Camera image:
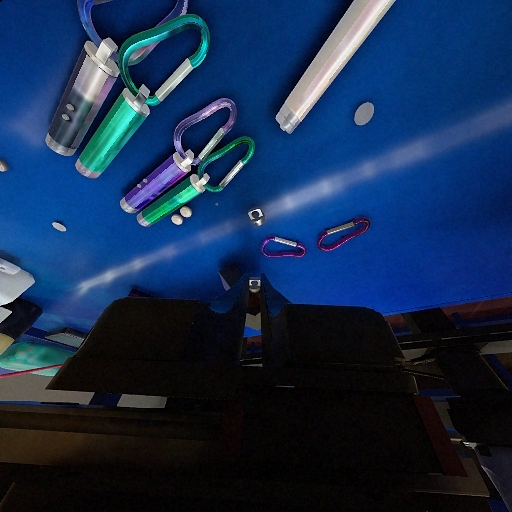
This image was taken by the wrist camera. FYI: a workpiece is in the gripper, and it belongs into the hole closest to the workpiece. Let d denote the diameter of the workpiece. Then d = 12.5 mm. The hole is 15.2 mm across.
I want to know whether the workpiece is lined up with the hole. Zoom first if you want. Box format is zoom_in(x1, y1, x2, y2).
zoom_in(190, 240, 290, 340)
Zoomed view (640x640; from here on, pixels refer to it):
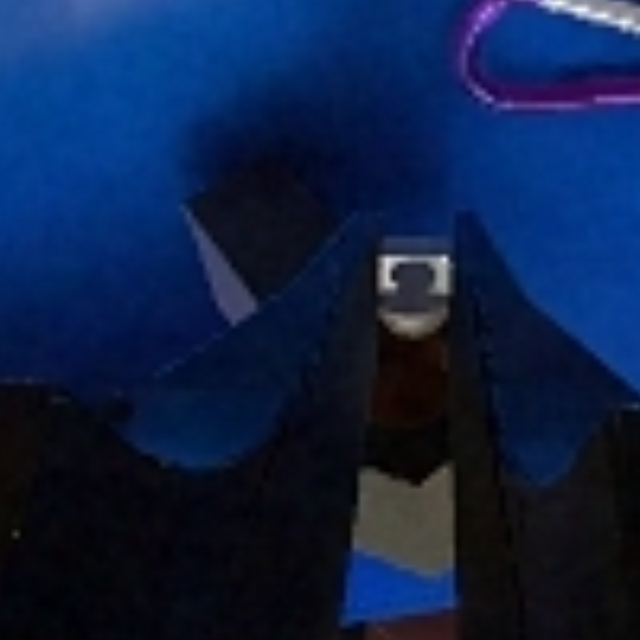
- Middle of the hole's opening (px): (403, 374)
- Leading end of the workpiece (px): (413, 310)
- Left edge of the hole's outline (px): (350, 383)
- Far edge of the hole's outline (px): (396, 329)
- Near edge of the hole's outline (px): (410, 421)
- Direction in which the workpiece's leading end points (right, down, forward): [-0.01, 0.78, 0.63]
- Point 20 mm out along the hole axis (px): (389, 292)
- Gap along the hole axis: 5.2 mm
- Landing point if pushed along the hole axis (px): (416, 330)
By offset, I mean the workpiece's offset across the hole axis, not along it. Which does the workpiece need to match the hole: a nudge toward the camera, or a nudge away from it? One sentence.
It needs a nudge toward the camera.
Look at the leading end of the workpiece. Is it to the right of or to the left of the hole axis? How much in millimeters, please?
Right, 2.8 mm
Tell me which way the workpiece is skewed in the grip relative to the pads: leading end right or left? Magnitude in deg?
0°
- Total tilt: 8°
